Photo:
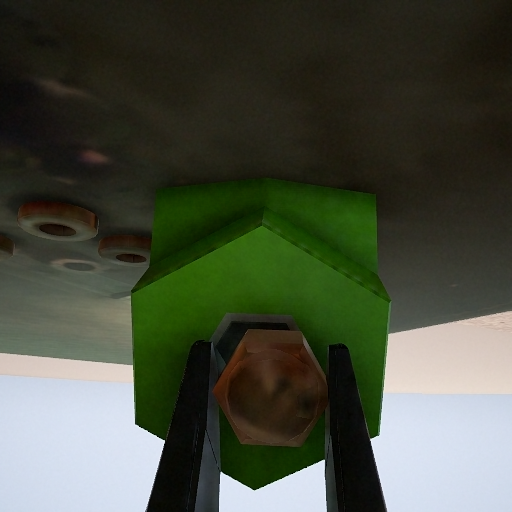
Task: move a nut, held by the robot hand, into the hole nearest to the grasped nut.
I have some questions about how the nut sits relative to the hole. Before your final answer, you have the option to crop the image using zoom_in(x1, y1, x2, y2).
zoom_in(180, 240, 450, 510)
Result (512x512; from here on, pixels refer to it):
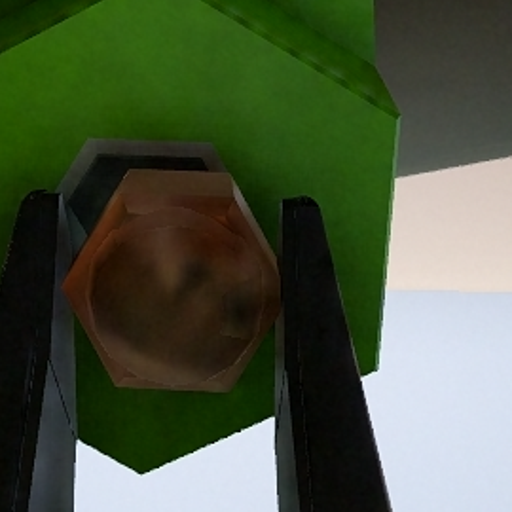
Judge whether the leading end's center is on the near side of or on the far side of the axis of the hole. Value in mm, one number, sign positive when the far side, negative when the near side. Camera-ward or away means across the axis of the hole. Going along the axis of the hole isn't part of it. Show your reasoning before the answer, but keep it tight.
Leading end at x=177, y=254, hole at x=148, y=239
Gap along the axis ≈ 8.4 mm
Pushed straight in, it lands at x=178, y=217
Its miss has a component of 23.4 px to the near side
Scale that way ≈ 8.79 px/mm
Offset = 23.4 / 8.79 = 2.7 mm
Answer: -2.7
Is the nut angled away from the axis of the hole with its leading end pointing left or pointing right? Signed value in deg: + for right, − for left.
1
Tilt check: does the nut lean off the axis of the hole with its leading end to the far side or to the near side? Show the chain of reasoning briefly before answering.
If it were straight, the nut would be seen about 26° from end-on
It's seen about 13° from end-on
Its tail end leans 26 - 13 = 13° to the near side, so its leading end points to the far side
Answer: far side
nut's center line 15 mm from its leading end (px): x=174, y=296
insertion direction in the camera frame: [0.04, -0.26, 0.96]
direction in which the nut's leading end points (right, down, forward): [0.04, -0.04, 1.00]
